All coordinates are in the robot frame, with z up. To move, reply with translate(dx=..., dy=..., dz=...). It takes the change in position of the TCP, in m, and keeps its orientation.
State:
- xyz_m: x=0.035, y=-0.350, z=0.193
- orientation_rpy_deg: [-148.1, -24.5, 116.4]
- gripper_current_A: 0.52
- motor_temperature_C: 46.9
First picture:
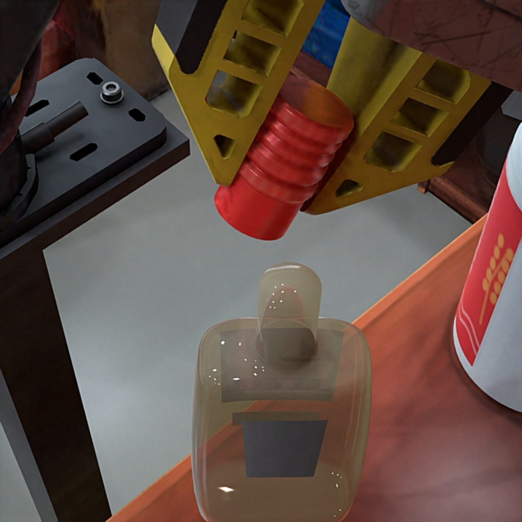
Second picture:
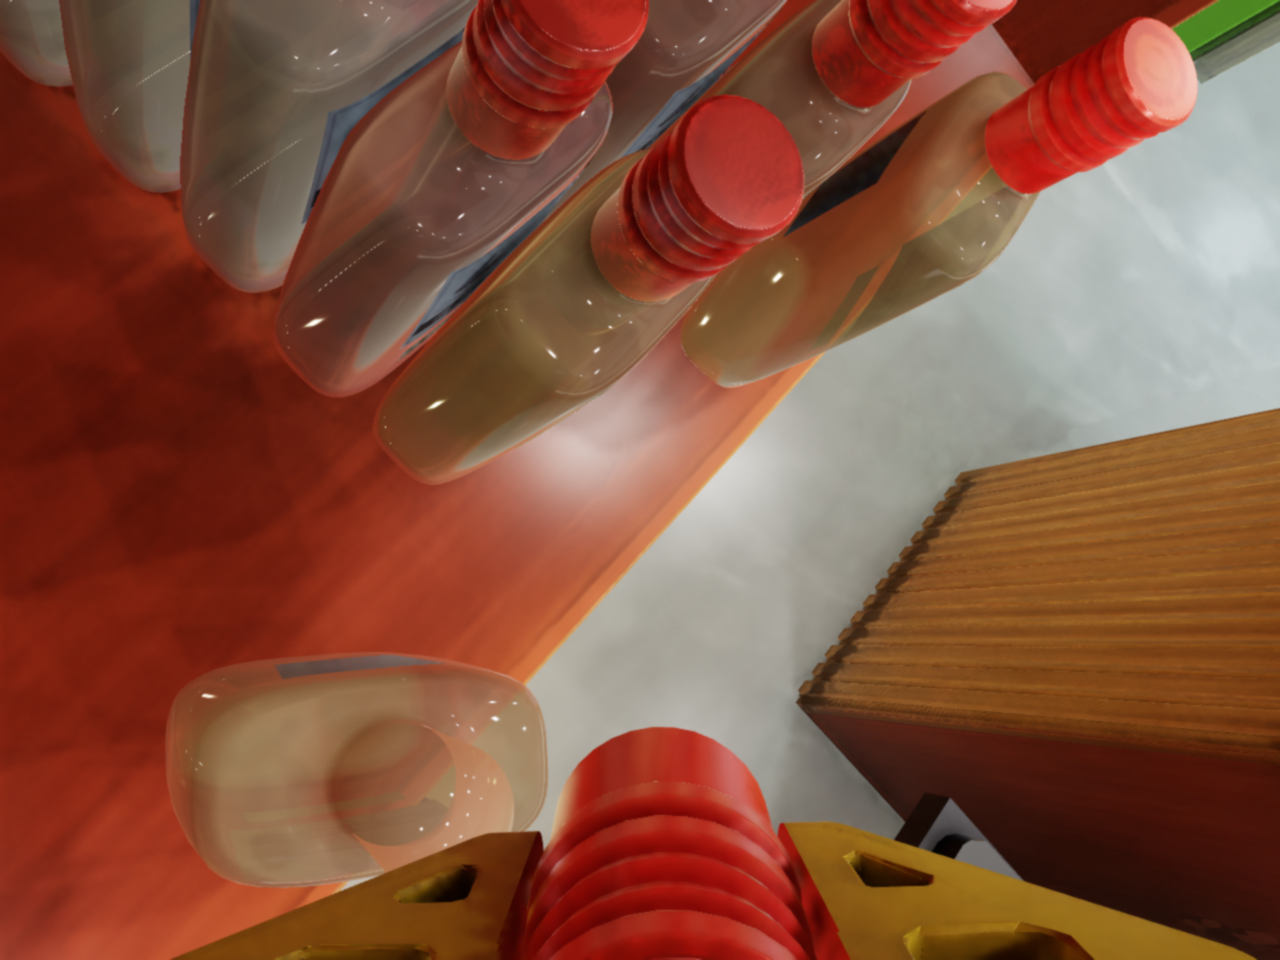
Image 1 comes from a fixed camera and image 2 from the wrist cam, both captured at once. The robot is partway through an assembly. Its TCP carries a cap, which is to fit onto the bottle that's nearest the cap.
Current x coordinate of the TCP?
0.035 m
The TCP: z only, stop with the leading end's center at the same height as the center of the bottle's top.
translate(dx=0.000, dy=0.000, dz=-0.038)
